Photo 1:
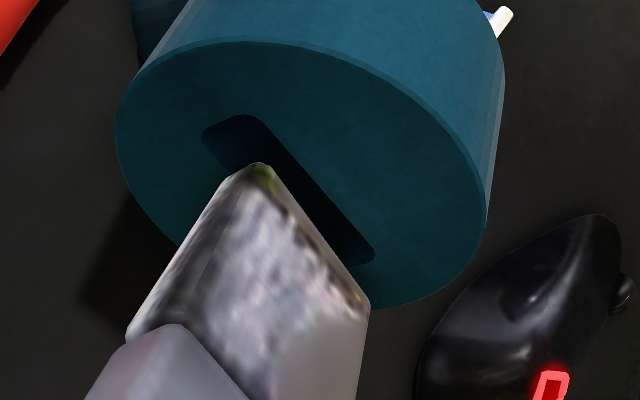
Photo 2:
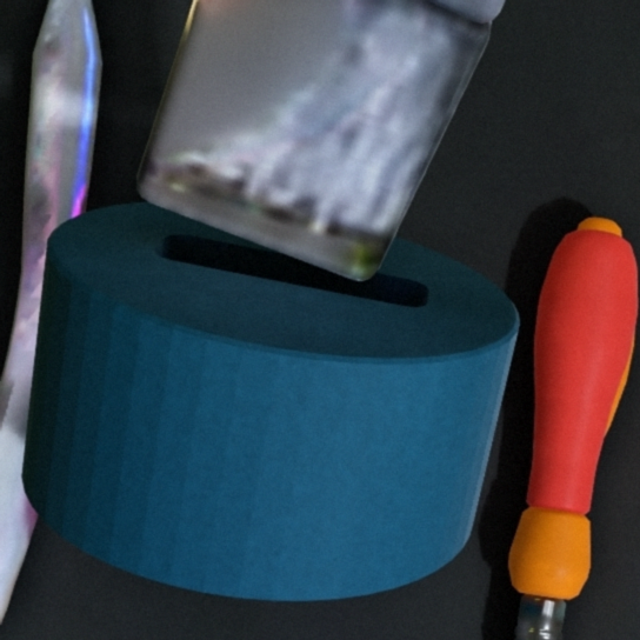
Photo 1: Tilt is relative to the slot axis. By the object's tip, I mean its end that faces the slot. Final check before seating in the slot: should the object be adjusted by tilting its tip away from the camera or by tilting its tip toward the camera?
It should be adjusted by tilting its tip 19° toward the camera.
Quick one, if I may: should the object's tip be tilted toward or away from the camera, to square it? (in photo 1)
Toward
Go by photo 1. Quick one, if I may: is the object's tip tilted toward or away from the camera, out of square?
Away
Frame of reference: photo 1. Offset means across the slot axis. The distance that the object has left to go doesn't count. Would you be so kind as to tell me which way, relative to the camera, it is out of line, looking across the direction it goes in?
Away from the camera
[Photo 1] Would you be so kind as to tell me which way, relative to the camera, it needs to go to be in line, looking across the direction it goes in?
Toward the camera
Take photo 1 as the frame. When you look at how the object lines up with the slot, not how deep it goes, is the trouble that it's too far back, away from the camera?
Yes
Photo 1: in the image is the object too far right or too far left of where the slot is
too far right
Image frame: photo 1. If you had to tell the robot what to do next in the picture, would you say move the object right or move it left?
I'd say move it left.
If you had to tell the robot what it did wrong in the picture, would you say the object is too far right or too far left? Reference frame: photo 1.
I'd say it's too far right.
